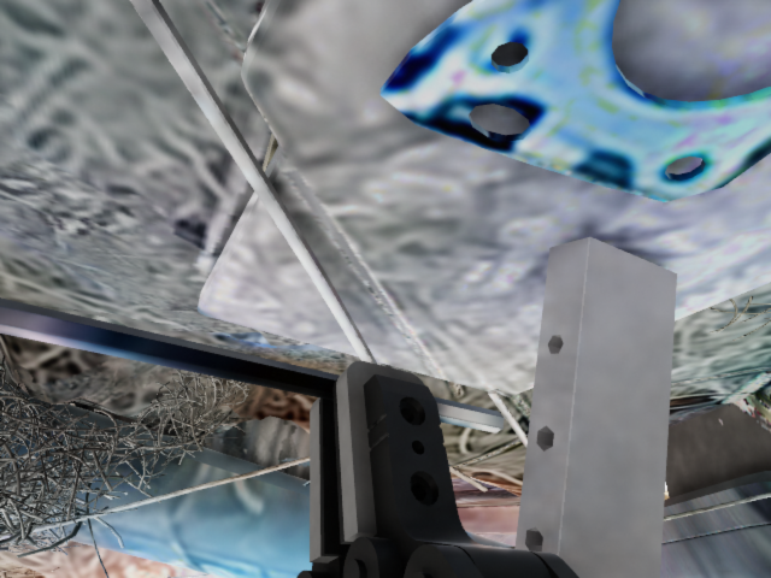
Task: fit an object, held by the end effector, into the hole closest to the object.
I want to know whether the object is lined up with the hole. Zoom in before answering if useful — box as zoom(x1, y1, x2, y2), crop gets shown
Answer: zoom(440, 380, 590, 530)
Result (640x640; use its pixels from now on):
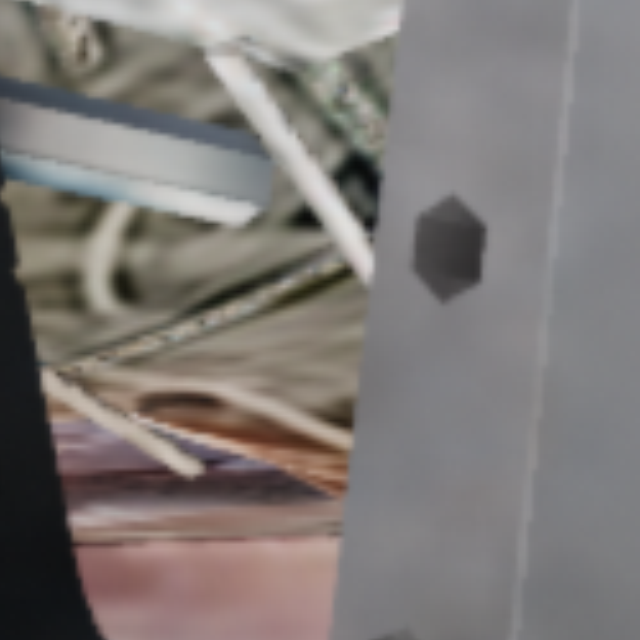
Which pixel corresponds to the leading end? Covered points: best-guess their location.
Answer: (244, 179)
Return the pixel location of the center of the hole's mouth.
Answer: (448, 248)
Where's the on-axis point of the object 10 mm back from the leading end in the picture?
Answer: (126, 153)
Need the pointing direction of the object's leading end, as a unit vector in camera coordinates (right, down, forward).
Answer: [0.85, 0.28, 0.45]
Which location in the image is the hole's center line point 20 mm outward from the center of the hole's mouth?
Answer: (217, 202)
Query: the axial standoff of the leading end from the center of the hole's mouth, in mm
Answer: 18.0
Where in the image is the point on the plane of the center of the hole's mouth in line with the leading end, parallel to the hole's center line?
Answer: (449, 221)
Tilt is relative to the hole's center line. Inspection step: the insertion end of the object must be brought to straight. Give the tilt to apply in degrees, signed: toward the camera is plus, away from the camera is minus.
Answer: 3.1°
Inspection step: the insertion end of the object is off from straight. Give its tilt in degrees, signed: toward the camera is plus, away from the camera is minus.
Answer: -3.1°
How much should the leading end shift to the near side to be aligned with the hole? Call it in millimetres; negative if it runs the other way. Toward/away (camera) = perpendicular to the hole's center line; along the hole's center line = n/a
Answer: +0.2
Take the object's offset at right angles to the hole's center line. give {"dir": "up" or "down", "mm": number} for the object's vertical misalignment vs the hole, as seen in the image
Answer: {"dir": "up", "mm": 1.8}
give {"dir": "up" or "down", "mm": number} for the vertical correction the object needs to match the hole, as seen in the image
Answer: {"dir": "down", "mm": 1.8}
